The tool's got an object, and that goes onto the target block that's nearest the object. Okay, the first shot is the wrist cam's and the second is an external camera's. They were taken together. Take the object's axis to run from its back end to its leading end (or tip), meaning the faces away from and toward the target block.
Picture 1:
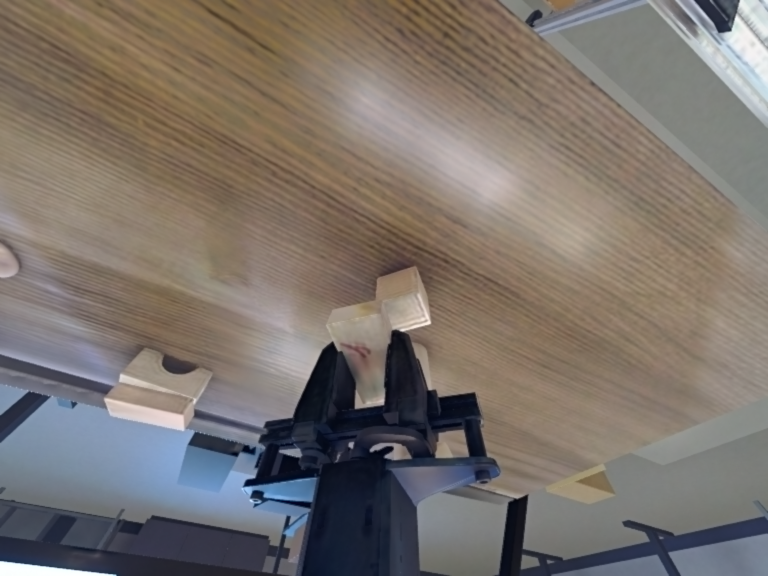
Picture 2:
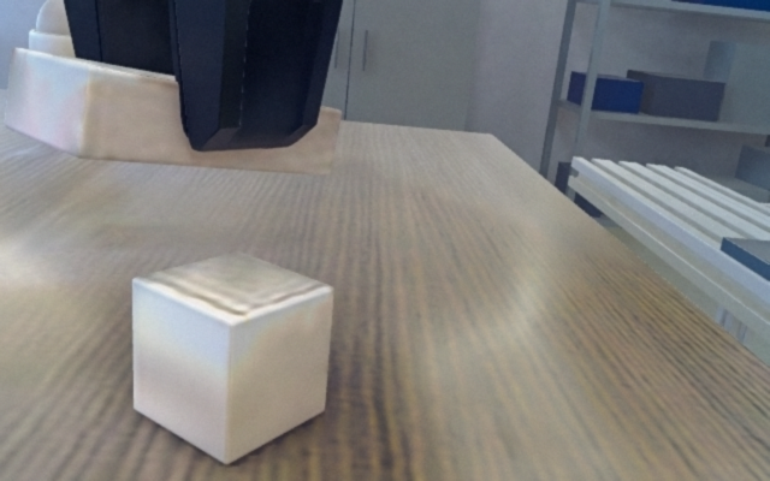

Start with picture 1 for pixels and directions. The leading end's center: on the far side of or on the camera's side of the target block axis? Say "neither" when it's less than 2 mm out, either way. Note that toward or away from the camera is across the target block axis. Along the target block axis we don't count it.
Far side
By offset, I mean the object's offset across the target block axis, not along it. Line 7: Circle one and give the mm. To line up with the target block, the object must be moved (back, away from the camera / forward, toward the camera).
Forward, toward the camera, 6 mm
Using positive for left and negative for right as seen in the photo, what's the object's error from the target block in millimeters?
+18 mm
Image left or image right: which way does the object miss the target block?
Image left
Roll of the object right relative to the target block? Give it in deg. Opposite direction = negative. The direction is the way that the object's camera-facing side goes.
5
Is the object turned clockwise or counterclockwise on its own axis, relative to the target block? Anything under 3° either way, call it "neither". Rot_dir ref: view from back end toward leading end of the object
Clockwise
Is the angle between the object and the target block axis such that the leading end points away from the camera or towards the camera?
Away
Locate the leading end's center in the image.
(373, 346)
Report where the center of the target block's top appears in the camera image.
(403, 314)
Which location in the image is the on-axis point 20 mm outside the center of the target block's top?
(404, 337)
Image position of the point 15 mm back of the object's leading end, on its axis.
(370, 364)
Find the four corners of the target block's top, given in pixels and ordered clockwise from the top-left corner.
(374, 304), (418, 291), (432, 324), (390, 334)
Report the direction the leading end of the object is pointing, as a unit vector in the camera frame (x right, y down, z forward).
[0.07, -0.47, 0.88]
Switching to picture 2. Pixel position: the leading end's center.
(182, 154)
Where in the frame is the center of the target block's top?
(235, 281)
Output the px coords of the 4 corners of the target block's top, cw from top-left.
(129, 277), (239, 249), (337, 285), (231, 324)
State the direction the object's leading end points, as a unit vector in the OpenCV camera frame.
[-0.20, 0.96, 0.19]
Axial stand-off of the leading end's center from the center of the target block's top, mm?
22 mm
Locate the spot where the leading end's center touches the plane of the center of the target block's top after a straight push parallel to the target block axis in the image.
(180, 255)
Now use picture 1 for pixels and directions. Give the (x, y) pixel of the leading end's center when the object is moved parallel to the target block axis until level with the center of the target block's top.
(375, 320)
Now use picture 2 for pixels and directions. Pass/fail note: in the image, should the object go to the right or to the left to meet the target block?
To the right
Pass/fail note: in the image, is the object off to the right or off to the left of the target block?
Off to the left
